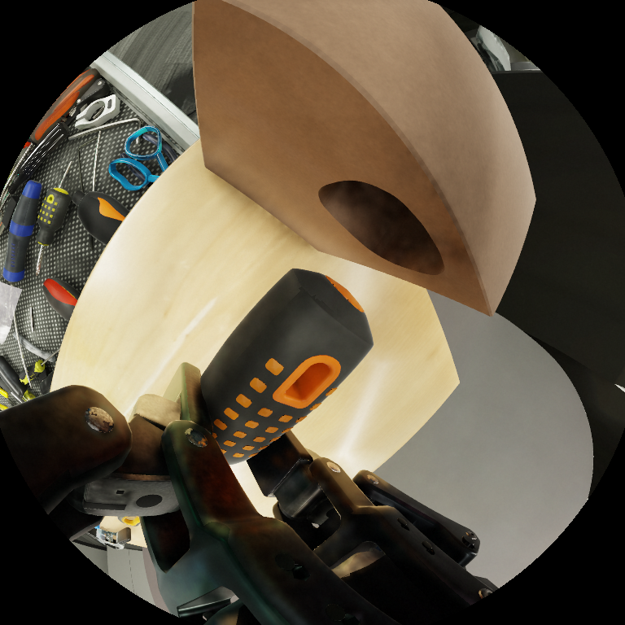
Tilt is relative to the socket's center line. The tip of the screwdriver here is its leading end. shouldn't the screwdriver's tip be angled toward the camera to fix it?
no
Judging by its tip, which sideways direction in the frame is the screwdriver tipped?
Right
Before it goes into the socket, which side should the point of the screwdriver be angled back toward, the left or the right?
It should be angled back toward the left.
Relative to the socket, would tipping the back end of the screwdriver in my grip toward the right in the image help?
Yes
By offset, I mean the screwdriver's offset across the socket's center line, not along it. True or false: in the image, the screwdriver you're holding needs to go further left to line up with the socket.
True
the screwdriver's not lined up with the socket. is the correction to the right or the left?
to the left
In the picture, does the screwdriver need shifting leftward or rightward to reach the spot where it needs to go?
It needs shifting leftward.
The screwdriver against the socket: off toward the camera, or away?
away
